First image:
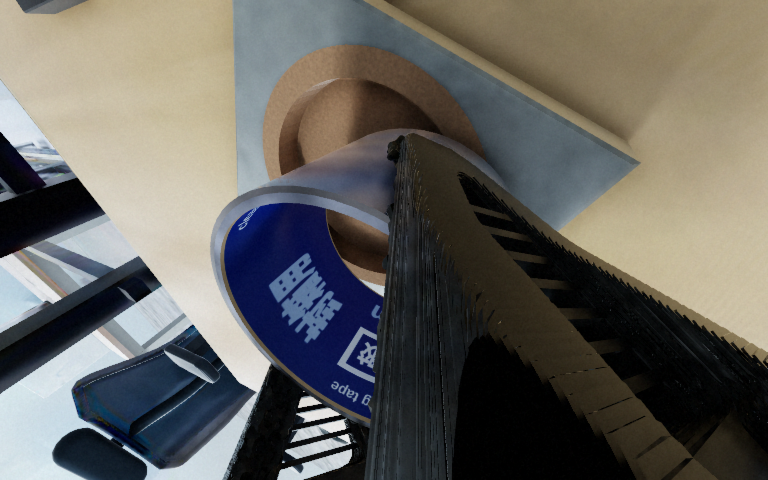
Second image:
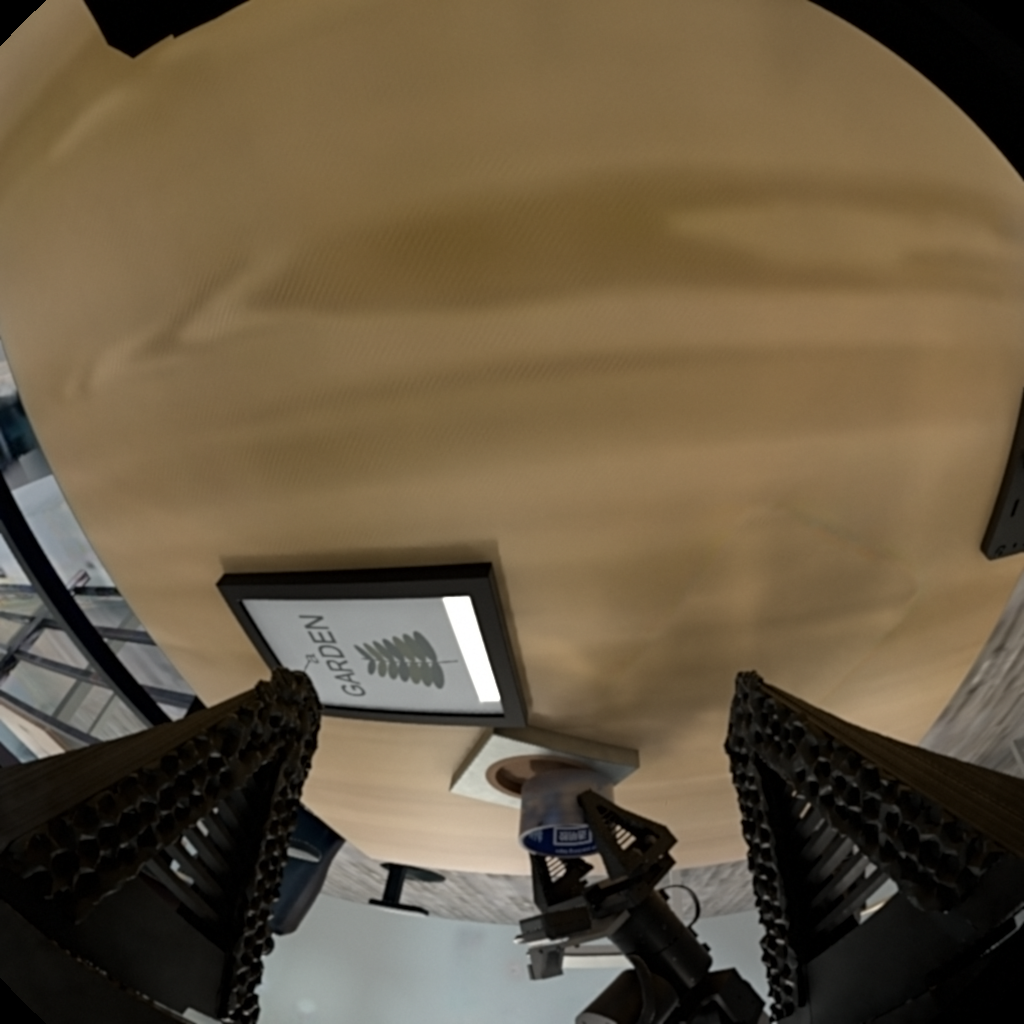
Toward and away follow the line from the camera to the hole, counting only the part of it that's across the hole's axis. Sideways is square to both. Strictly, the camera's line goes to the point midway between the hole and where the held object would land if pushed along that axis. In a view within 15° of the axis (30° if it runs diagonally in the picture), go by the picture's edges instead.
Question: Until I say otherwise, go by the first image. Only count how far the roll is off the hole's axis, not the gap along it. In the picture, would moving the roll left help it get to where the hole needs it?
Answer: Yes

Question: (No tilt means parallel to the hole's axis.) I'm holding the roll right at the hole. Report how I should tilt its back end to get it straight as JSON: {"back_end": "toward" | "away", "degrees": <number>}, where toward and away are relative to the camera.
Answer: {"back_end": "away", "degrees": 4}
